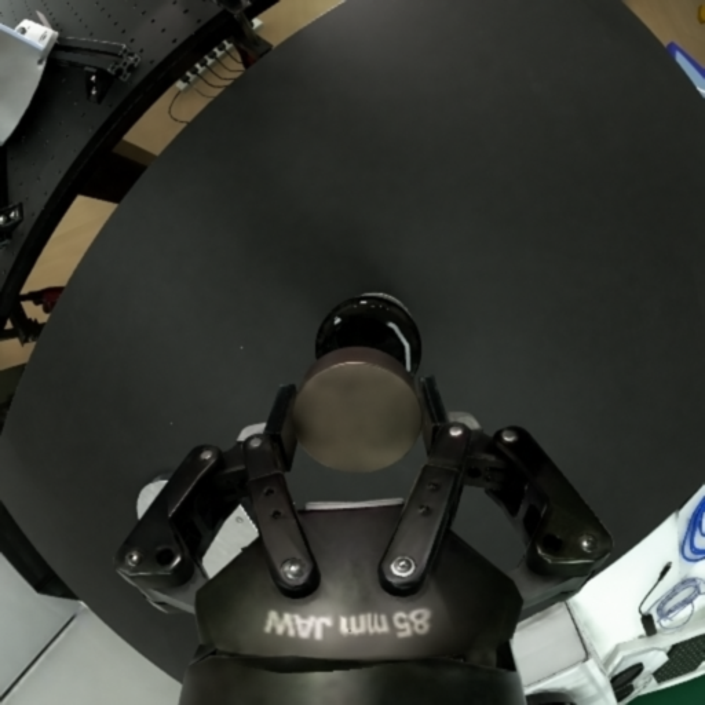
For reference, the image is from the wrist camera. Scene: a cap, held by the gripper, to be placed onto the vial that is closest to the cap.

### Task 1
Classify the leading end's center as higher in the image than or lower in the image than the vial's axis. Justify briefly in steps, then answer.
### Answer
Leading end at [357, 402], vial at [364, 359]
Gap along the axis ≈ 25.2 mm
Pushed straight on, it lands at [362, 386]
Its miss has a component of 26.9 px toward the bottom of the picture
Scale that way ≈ 1.87 px/mm
Offset = 26.9 / 1.87 = 14.4 mm
Answer: Lower
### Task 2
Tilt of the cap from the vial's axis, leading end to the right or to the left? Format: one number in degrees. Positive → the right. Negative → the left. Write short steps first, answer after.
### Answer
Leading end at [357, 402]
10 mm back along its center line: [357, 413]
If it were straight, that would be at [355, 409]
The difference has a component of 1.8 px to the right
At about 2.32 px/mm, that's 1.8 / 2.32 = 0.8 mm
Its back end leans asin(0.8 / 10) = 5° that way, so its leading end points to the left
Answer: -5
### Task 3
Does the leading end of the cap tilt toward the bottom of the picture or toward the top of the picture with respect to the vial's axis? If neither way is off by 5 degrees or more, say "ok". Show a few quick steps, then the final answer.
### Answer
Leading end at [357, 402]
10 mm back along its center line: [357, 413]
If it were straight, that would be at [355, 409]
The difference has a component of 4.2 px toward the bottom of the picture
At about 2.18 px/mm, that's 4.2 / 2.18 = 1.9 mm
Its back end leans asin(1.9 / 10) = 11° that way, so its leading end points toward the top of the picture
Answer: Up
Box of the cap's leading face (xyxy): [298, 346, 417, 449]
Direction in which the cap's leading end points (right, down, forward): [0.03, -0.37, 0.93]
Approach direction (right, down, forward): [0.11, -0.18, 0.98]
